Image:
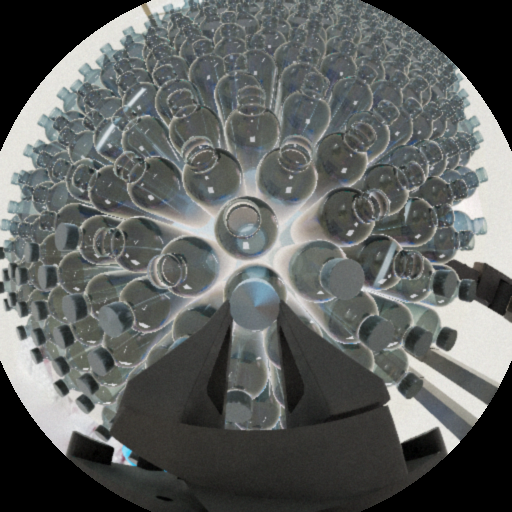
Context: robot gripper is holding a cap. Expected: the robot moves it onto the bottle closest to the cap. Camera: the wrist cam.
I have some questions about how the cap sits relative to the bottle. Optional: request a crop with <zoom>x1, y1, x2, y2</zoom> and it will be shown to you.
<zoom>190, 230, 310, 350</zoom>
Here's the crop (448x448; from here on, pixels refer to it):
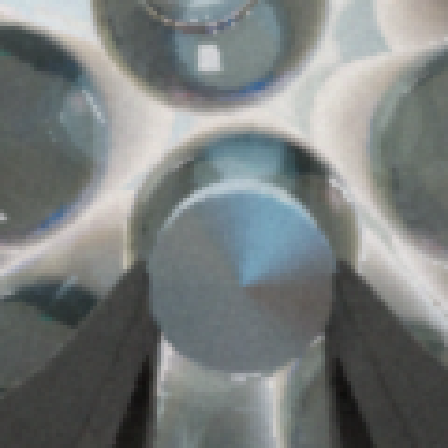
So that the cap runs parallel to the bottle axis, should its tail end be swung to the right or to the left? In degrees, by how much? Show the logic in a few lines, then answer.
Leading end at (241, 262)
10 mm back along its center line: (241, 276)
If it were straight, that would be at (240, 277)
The difference has a component of 0.7 px to the right
At about 6.54 px/mm, that's 0.7 / 6.54 = 0.1 mm
Its tail end leans asin(0.1 / 10) = 1° that way, so its leading end points to the left
Answer: Left, 1°
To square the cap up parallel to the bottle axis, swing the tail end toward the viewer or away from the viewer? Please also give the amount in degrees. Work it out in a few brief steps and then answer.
If it were straight, the cap would be seen about 14° from end-on
It's seen about 13° from end-on
Its tail end leans 14 - 13 = 1° toward the viewer, so its leading end points away from the viewer
Answer: Away, 1°
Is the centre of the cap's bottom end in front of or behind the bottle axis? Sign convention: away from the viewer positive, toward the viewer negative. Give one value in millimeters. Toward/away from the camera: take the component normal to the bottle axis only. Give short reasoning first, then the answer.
Leading end at (241, 262), bottle at (241, 319)
Gap along the axis ≈ 4.6 mm
Pushed straight on, it lands at (241, 255)
Its miss has a component of 63.5 px toward the viewer
Scale that way ≈ 5.44 px/mm
Offset = 63.5 / 5.44 = 11.7 mm
Answer: -11.7
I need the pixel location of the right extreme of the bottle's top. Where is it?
(311, 320)
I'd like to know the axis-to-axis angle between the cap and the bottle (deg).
2°
